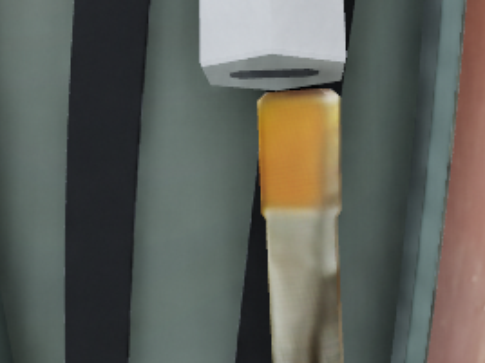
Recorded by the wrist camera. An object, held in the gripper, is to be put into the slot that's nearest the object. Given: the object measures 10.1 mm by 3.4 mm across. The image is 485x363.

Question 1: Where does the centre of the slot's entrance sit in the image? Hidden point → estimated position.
[274, 73]
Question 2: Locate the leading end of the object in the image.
[298, 91]
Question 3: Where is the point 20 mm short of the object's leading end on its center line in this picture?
[304, 256]
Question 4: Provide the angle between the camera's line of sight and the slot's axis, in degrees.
77
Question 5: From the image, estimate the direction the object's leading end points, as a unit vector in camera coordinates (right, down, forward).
[-0.04, -1.00, 0.05]
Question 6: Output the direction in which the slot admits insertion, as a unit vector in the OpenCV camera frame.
[-0.03, -0.99, 0.15]
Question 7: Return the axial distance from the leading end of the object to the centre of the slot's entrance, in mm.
2.2
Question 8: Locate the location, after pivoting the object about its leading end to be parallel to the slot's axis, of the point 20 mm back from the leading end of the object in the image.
[304, 256]
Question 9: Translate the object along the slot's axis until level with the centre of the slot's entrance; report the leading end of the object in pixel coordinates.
[298, 74]
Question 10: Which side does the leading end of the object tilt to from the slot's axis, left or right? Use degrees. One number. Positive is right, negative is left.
0
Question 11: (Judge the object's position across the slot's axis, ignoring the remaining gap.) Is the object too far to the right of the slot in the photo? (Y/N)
Y
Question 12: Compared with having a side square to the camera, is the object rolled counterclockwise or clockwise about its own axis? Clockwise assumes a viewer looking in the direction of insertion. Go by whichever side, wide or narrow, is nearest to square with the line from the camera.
counterclockwise
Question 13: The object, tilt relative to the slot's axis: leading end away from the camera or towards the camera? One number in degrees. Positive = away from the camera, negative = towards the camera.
-6
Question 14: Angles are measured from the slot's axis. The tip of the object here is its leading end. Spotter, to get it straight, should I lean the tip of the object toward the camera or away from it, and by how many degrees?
Away from the camera, 6°
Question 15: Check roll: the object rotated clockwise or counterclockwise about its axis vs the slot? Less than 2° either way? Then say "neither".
counterclockwise
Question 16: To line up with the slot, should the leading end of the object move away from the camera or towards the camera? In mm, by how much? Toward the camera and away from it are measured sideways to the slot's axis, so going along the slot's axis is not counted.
0.5 mm towards
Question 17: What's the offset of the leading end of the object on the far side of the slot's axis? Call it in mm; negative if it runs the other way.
0.5
